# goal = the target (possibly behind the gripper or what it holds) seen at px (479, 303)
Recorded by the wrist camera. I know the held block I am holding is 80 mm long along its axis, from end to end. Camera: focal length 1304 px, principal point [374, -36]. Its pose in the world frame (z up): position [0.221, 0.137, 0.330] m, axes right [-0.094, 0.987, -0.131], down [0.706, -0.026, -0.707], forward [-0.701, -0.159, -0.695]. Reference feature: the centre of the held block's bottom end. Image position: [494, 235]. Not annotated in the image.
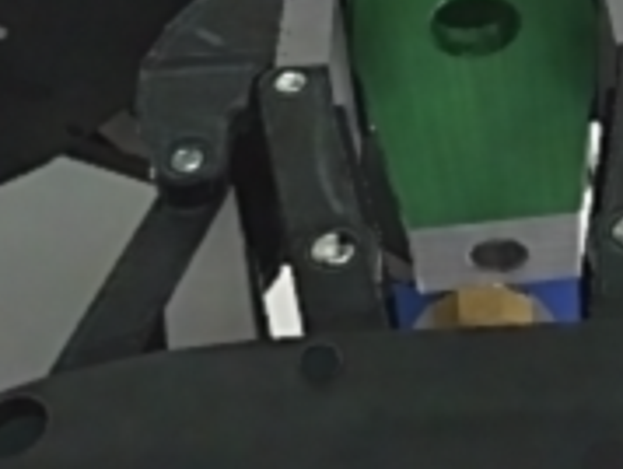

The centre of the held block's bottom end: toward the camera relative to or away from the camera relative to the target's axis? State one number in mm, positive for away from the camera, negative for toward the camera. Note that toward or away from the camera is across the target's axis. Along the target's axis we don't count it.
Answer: -3.5
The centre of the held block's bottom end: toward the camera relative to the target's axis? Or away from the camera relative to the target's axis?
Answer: Toward
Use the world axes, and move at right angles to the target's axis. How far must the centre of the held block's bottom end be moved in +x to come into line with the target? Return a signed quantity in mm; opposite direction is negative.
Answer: -2.9
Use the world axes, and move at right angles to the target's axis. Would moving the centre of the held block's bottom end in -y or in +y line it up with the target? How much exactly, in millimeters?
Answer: -y, 4.5 mm
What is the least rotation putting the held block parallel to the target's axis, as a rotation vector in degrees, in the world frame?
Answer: [0, 0, 0]
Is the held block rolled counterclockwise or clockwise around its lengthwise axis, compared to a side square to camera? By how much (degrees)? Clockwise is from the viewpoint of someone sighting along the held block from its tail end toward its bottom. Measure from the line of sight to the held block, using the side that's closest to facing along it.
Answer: Counterclockwise, 1°
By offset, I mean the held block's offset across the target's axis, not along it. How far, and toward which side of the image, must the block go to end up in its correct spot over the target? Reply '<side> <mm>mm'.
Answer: left 4.0mm
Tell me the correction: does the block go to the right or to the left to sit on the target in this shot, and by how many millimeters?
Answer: To the left, 4.0 millimeters
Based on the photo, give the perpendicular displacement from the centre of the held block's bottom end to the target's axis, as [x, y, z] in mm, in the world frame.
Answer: [-2.9, -4.5, 0.0]
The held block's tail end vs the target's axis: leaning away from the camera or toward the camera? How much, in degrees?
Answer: Toward, 1°
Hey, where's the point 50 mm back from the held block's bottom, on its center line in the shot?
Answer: [472, 30]
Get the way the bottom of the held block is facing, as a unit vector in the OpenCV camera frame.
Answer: [0.12, 0.70, 0.70]
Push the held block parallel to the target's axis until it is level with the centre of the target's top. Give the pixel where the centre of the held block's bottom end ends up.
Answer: [504, 318]
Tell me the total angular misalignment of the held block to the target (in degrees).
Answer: 1°
